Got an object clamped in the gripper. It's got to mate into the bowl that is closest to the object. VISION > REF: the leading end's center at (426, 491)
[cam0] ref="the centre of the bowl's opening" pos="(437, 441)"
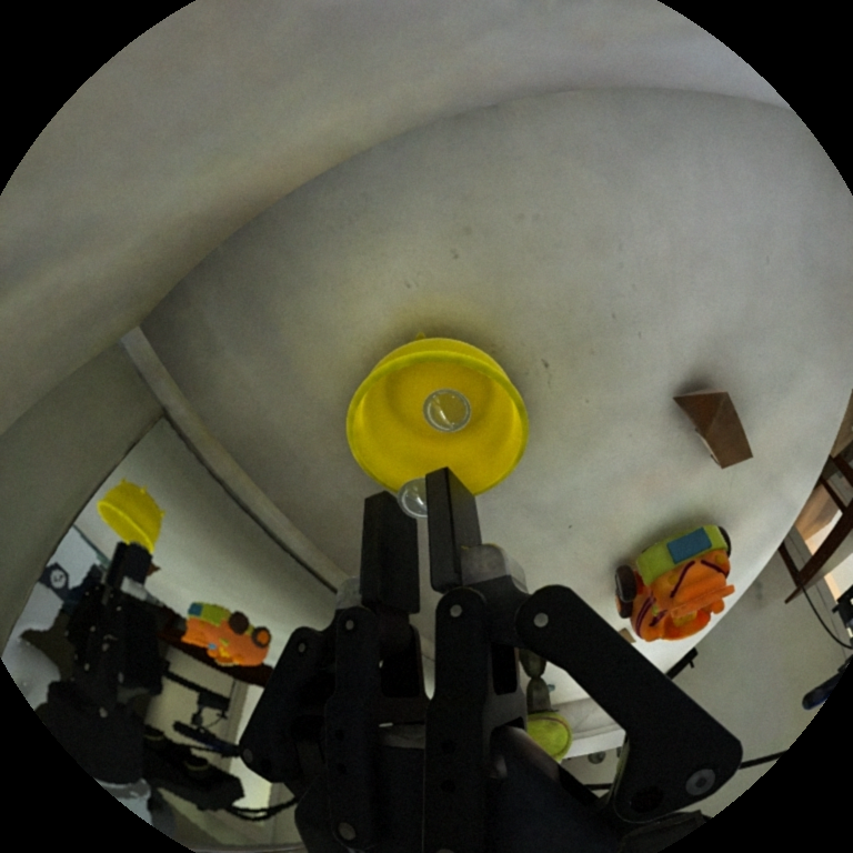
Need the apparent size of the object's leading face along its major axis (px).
54

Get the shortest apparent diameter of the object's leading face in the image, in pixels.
32

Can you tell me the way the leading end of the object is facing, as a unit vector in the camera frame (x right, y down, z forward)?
[-0.02, -0.67, 0.74]

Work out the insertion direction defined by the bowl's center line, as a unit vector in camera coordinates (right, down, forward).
[0.05, -0.58, 0.81]

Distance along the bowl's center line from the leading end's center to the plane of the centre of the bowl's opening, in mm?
3 mm

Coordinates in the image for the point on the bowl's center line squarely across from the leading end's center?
(436, 448)

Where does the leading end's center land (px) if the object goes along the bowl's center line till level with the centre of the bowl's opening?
(426, 484)

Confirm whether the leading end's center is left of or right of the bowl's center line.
left

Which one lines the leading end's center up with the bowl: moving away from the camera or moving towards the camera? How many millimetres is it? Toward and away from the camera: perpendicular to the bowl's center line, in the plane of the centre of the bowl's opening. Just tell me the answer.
20 mm towards

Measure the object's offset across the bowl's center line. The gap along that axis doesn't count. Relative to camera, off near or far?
Far

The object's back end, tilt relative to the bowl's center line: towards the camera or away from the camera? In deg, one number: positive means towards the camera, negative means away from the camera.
-7

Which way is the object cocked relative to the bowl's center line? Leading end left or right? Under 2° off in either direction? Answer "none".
left
